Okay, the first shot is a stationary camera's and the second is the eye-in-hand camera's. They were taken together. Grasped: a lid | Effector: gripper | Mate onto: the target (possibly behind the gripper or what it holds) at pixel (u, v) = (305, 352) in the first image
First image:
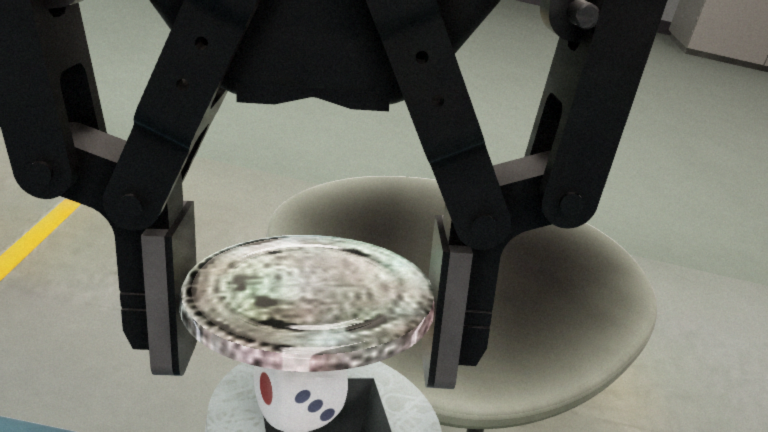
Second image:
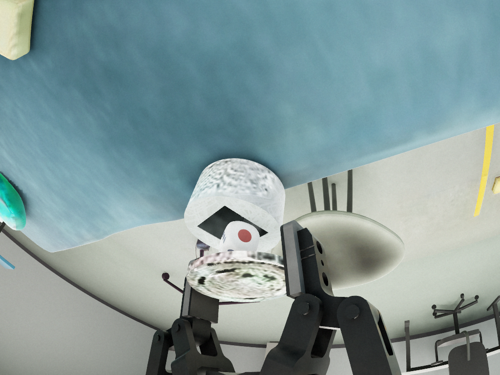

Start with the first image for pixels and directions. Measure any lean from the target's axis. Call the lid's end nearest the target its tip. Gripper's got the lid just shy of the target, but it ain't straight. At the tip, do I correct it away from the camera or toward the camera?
Away

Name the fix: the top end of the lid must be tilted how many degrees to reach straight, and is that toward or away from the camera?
5 degrees toward the camera

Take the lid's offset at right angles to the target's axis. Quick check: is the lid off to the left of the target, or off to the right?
It's off to the left.

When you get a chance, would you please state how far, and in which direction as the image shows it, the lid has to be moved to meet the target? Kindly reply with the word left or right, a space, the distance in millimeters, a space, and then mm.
right 1.5 mm

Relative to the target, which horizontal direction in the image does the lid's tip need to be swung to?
Left

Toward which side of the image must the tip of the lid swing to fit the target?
Left

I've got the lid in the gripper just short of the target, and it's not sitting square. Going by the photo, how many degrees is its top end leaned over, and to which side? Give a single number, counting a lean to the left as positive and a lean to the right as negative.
8°

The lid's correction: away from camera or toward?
Toward the camera.

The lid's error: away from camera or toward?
Away from the camera.
